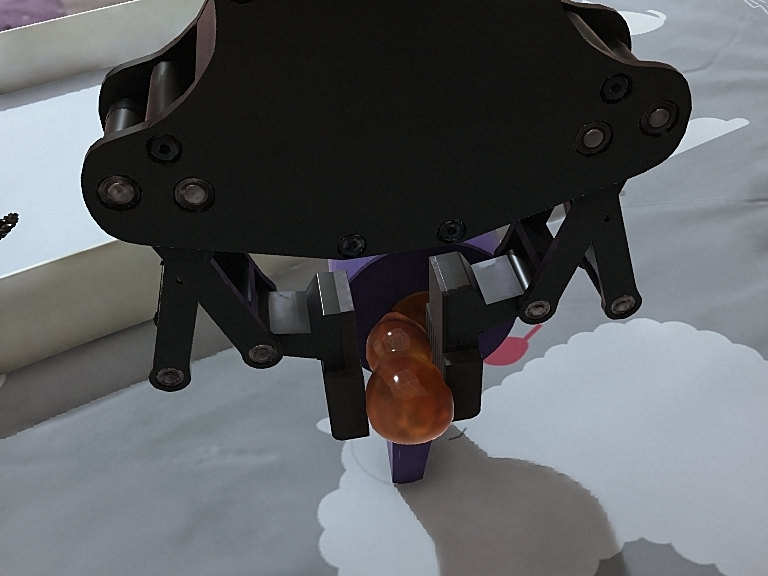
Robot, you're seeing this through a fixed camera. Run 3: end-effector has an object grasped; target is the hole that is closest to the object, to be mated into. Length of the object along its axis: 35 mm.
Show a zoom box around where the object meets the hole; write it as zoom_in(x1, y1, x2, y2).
zoom_in(260, 260, 490, 490)
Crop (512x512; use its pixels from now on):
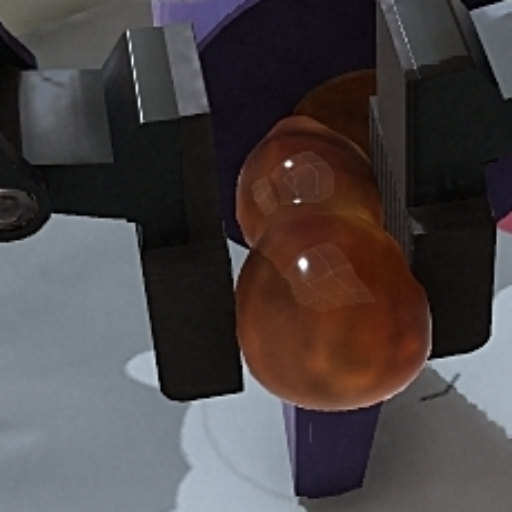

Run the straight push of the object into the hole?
Not yet. Shift the object 7.8 mm right and 2.5 mm away from the camera. Then push it straight in.

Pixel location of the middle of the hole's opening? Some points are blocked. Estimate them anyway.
(372,127)

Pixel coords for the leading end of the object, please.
(295,125)

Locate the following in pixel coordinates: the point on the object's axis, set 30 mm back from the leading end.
(338,340)

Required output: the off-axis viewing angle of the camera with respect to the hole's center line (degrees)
43 deg

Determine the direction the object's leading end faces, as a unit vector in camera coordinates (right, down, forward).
[-0.12, -0.61, 0.78]

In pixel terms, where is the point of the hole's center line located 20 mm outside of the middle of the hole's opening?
(405,267)

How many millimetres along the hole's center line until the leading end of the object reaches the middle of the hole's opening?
0.0 mm

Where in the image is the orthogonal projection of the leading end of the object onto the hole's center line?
(372,127)

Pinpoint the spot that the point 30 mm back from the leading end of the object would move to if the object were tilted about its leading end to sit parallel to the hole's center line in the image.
(335,347)

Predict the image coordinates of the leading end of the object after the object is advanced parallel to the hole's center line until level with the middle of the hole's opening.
(295,125)
